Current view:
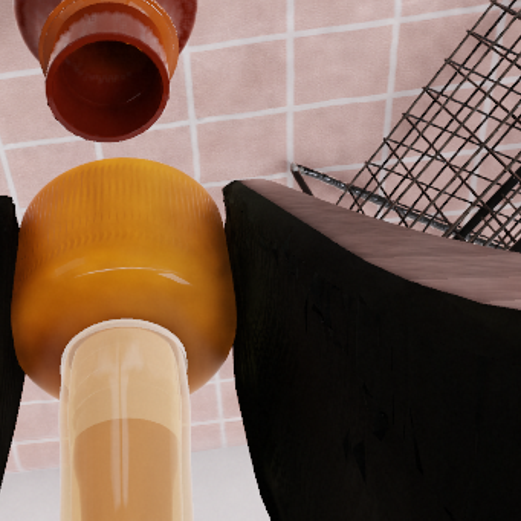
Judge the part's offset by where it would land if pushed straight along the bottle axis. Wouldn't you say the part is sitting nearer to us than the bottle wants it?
No
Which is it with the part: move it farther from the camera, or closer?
Move it closer to the camera, 10.6 mm.
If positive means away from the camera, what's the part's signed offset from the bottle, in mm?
+10.6 mm
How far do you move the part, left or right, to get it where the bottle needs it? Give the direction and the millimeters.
1.6 mm left
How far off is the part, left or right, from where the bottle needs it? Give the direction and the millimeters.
1.6 mm right
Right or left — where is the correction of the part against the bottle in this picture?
Left
